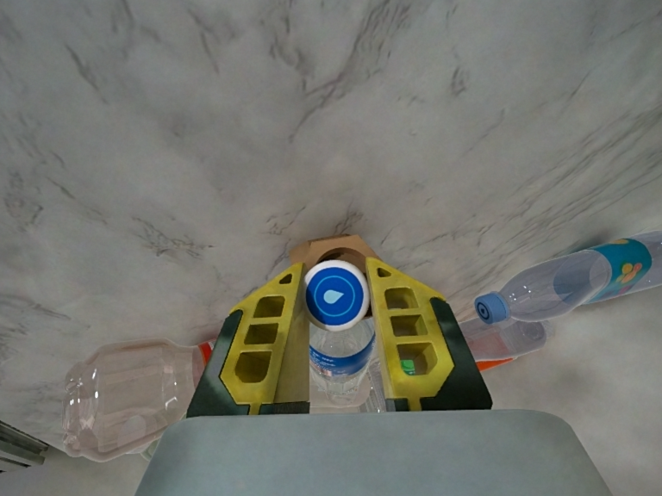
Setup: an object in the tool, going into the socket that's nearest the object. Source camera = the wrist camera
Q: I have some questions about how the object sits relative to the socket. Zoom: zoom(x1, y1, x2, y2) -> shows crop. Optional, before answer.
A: zoom(250, 230, 450, 430)
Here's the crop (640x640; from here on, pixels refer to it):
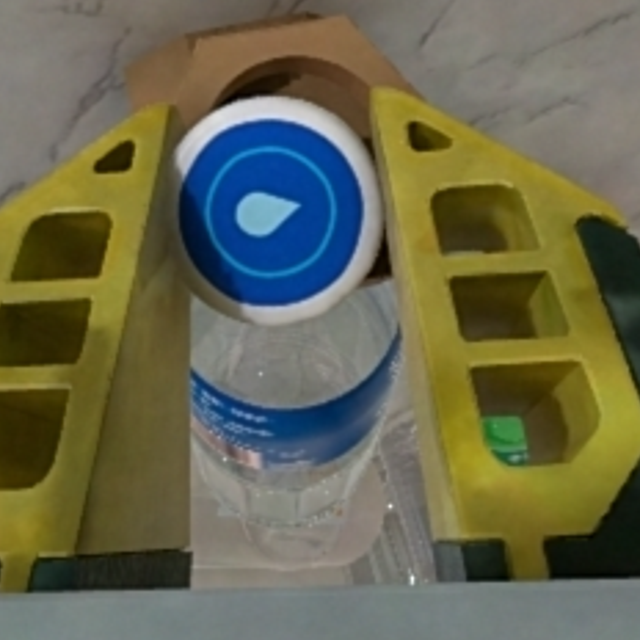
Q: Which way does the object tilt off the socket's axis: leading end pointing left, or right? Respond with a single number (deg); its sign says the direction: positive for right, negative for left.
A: 8
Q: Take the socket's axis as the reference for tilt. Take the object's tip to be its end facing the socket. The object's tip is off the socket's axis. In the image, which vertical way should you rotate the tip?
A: Down
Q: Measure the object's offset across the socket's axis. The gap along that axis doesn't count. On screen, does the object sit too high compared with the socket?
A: No
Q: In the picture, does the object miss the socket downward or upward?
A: It misses downward in the picture.
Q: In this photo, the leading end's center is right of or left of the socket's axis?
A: left
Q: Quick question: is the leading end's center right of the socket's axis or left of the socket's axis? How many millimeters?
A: 5.1 mm left
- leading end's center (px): (275, 201)
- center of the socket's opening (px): (300, 149)
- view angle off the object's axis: 6 degrees
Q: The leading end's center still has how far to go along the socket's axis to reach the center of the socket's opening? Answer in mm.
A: Unclear when looking along the axis: about 0 to 14 mm. A side view would settle it.
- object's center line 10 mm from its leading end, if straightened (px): (282, 189)
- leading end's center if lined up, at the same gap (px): (308, 134)
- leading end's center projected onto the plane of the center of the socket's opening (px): (269, 212)
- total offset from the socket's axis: 11.5 mm
